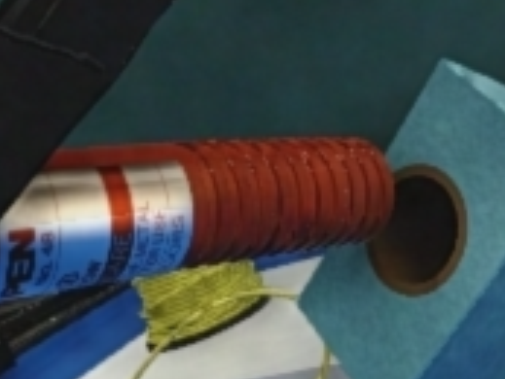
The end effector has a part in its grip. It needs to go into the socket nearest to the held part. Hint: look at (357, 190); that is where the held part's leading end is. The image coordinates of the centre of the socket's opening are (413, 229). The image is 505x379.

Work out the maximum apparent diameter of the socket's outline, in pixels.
109 px

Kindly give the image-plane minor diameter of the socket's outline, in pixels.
84 px

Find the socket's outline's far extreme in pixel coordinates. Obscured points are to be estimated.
(374, 221)

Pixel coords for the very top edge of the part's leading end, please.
(359, 137)

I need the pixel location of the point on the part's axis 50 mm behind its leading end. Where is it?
(79, 217)

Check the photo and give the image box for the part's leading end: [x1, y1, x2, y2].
[320, 137, 398, 242]

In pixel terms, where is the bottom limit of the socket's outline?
(403, 283)

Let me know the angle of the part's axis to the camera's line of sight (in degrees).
42°

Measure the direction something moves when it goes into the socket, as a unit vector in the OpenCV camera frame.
[0.85, -0.01, 0.53]

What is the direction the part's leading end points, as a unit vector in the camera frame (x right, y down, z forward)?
[0.83, -0.20, 0.52]

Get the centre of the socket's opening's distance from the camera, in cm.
13.1 cm

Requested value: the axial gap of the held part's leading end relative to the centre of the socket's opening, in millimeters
8.3 mm

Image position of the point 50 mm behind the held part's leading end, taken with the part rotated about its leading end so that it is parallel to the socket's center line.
(74, 141)

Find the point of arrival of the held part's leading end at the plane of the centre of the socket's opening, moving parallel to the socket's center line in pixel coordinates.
(391, 197)

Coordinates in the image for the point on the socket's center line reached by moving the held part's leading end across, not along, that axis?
(380, 223)

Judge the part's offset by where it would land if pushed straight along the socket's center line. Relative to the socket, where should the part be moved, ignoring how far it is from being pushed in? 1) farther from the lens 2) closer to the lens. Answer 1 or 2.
2

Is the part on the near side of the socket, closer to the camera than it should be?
No

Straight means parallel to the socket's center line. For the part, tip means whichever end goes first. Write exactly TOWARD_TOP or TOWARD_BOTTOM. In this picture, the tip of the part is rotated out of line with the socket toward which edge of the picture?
TOWARD_TOP

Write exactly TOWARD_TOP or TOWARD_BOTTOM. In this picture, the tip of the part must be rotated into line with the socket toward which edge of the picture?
TOWARD_BOTTOM
